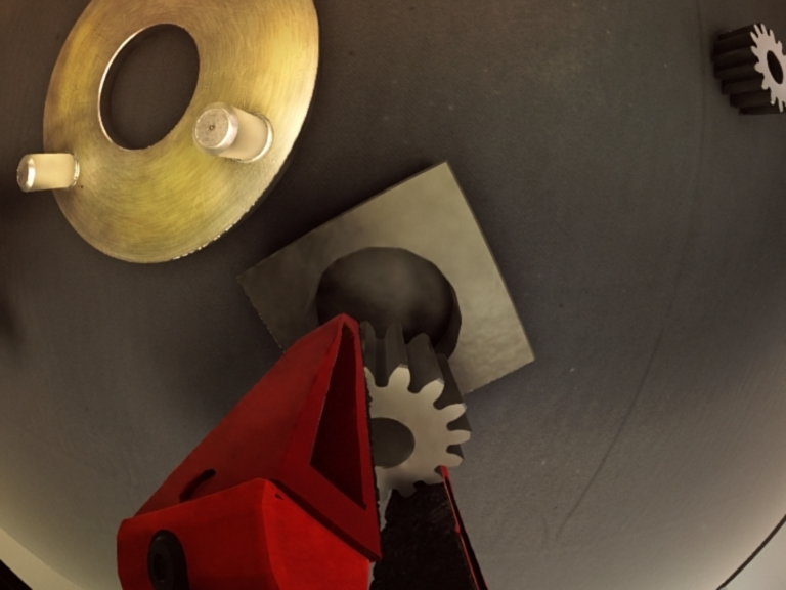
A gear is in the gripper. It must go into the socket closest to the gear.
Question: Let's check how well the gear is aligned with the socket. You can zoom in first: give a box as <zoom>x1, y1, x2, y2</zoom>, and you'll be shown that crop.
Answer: <zoom>190, 150, 550, 510</zoom>
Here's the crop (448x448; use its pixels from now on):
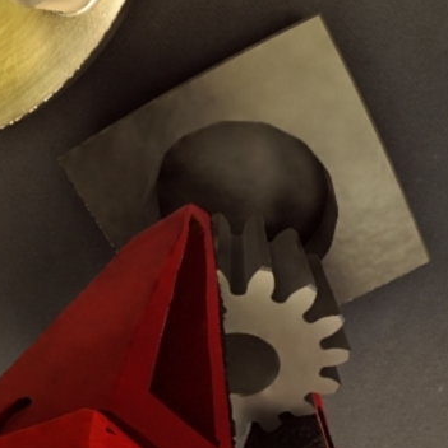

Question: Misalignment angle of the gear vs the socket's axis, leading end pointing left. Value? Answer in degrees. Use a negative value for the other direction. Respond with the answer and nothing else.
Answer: 3

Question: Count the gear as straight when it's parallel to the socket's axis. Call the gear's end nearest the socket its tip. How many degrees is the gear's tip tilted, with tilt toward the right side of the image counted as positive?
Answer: -3°

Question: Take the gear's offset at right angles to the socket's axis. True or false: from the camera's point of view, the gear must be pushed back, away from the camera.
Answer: False

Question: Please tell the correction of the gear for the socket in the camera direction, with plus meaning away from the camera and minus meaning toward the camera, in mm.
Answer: -17.4 mm
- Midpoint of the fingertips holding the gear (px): (250, 303)

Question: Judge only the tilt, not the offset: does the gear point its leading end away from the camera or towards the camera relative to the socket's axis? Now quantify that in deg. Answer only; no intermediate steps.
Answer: Away, 1 degree

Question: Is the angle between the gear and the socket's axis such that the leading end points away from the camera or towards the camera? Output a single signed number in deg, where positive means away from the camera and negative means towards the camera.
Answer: 1
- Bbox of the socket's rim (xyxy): [142, 121, 337, 300]
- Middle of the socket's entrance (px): (239, 218)
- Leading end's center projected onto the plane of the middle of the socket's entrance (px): (236, 284)
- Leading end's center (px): (235, 295)
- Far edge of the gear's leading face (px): (229, 365)
